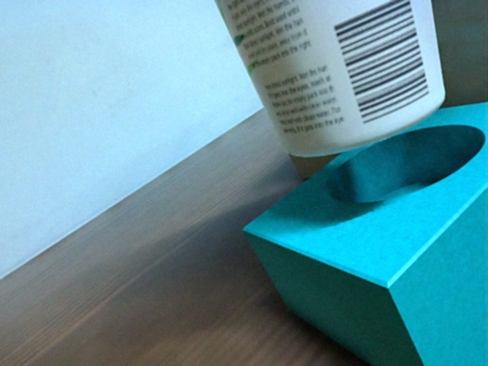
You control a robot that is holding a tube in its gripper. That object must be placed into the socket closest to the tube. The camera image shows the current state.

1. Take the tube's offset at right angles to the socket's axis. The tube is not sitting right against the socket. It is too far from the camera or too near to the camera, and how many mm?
Too near to the camera, by 9.3 mm.
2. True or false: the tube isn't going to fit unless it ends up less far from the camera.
False
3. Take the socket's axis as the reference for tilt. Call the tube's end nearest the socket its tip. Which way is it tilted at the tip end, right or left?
left
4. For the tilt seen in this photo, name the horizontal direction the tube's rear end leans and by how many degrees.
Right, 5°
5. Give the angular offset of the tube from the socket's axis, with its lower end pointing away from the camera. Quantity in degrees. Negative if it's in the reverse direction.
0
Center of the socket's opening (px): (396, 161)
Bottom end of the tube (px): (357, 123)
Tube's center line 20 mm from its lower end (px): (338, 60)
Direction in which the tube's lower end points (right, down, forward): [0.39, 0.87, 0.31]
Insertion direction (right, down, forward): [0.47, 0.84, 0.28]
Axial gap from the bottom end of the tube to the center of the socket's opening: 0.0206 m
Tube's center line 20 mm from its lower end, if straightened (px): (332, 63)
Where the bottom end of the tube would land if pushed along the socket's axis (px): (381, 178)
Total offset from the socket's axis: 0.0113 m
